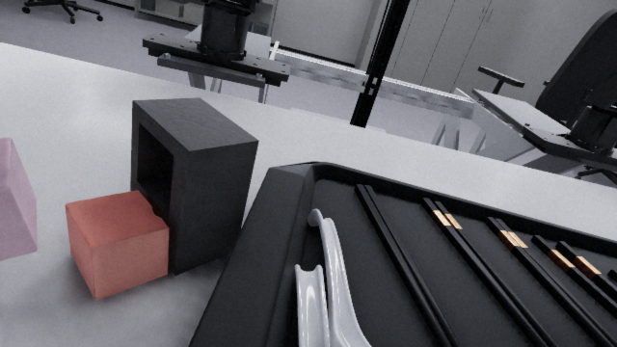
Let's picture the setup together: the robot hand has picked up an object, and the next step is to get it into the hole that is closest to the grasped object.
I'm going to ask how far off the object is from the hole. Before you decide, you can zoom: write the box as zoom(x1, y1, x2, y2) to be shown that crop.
zoom(0, 57, 290, 347)
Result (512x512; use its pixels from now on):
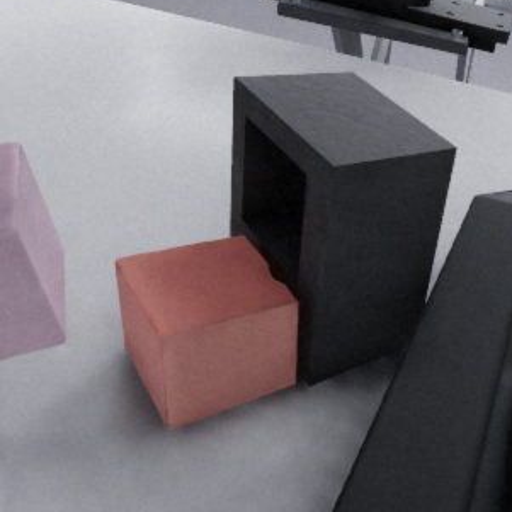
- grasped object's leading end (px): (44, 240)
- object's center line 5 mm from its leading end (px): (17, 245)
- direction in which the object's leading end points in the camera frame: [0.85, -0.21, 0.48]
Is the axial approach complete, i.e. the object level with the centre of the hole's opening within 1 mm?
no
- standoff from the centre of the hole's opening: 52.6 mm
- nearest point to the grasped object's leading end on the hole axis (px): (43, 239)
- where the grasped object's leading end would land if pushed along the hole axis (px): (271, 199)
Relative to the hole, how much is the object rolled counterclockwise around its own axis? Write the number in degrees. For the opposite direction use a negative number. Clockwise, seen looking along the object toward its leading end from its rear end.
-3
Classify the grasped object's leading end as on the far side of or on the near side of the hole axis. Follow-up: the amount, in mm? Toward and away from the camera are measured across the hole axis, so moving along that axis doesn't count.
0.4 mm to the near side
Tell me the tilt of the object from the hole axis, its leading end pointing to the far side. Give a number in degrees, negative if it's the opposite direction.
-16
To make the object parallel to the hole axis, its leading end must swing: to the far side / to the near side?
far side
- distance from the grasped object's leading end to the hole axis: 0.5 mm
